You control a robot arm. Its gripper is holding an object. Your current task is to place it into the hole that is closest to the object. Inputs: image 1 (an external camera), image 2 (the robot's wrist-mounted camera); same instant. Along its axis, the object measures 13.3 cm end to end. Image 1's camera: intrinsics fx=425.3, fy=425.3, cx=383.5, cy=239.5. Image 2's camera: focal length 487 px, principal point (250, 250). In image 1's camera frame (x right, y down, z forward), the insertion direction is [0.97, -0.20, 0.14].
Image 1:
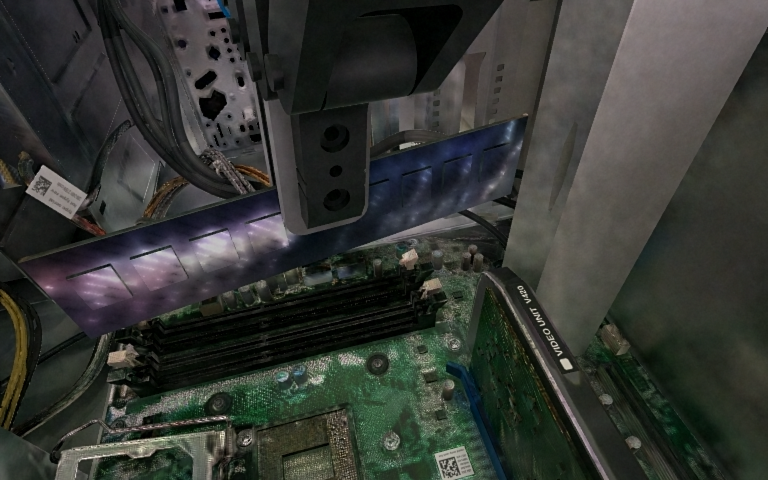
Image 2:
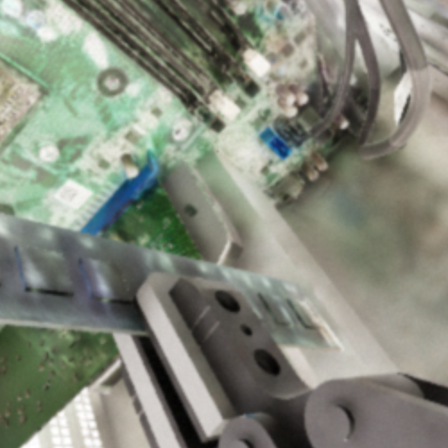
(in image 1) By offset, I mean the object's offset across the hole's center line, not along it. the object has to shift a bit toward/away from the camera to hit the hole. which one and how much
toward, 15.4 mm

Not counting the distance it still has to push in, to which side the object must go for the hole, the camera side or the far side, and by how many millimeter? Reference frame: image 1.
To the camera side, 15.4 mm.

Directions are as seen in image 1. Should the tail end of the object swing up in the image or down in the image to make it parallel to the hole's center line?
up

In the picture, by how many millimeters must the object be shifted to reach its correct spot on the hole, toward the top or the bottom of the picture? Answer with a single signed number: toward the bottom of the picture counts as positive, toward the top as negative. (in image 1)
+6.7 mm

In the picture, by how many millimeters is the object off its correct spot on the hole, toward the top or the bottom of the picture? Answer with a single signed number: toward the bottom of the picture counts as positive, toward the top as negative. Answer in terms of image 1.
-6.7 mm

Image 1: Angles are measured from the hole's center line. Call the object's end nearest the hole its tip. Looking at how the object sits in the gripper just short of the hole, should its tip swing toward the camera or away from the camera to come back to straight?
Its tip should swing 9° toward the camera.

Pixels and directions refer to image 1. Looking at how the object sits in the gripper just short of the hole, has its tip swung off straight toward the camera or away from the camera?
Its tip has swung 9° away from the camera.
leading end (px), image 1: (517, 156)
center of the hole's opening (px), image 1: (561, 170)
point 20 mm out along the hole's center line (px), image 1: (497, 183)
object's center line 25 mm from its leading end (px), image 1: (451, 177)
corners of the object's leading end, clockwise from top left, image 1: (526, 113), (528, 115), (510, 193), (508, 191)
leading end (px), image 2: (318, 315)
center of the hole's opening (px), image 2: (298, 358)
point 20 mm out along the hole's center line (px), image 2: (267, 348)
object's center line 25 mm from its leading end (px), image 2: (270, 307)
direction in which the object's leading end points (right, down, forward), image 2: [0.68, 0.19, 0.71]
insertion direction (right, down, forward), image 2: [0.56, 0.33, 0.76]
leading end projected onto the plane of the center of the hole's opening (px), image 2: (325, 319)
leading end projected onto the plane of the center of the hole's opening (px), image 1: (532, 153)

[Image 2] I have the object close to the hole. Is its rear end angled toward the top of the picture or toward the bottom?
Bottom
